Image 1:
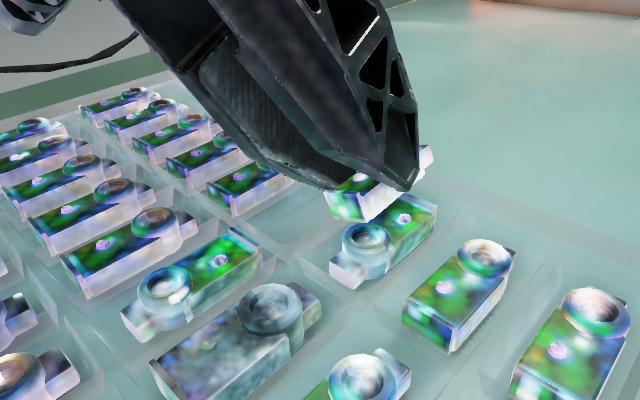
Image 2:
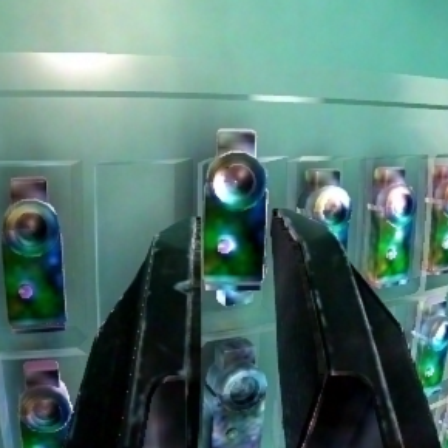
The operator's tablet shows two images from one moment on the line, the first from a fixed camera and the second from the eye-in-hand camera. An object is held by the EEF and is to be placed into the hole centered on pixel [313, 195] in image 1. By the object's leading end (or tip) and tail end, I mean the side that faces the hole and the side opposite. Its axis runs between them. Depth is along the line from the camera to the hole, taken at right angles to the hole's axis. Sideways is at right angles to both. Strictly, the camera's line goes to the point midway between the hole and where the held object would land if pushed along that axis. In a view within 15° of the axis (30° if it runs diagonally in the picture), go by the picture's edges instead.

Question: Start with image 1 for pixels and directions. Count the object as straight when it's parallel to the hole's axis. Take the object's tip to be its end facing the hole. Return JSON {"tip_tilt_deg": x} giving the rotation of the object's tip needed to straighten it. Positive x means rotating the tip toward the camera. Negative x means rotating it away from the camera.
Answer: {"tip_tilt_deg": -11}
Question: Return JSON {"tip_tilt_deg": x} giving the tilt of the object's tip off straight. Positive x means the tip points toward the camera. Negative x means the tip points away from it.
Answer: {"tip_tilt_deg": 11}
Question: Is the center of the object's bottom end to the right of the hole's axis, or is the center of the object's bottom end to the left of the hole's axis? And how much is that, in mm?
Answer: 21 mm right
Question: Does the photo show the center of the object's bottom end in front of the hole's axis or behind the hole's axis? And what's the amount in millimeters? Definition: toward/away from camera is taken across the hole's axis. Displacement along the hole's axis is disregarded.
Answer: 5 mm in front
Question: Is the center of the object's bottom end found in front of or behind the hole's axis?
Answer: in front
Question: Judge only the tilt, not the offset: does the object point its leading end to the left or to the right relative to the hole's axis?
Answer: right
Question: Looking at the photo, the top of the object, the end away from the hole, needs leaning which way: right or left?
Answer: right
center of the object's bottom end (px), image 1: (389, 189)
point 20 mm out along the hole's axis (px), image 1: (309, 131)
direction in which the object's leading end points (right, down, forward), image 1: [0.35, 0.87, 0.36]
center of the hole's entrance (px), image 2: (144, 253)
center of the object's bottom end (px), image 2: (233, 205)
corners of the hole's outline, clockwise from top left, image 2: (93, 159), (192, 157), (191, 334), (98, 344)
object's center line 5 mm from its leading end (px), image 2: (235, 210)
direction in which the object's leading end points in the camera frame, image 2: [0.07, -0.12, 0.99]
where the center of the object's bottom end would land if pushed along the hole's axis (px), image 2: (225, 202)
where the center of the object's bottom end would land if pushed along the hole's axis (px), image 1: (388, 203)
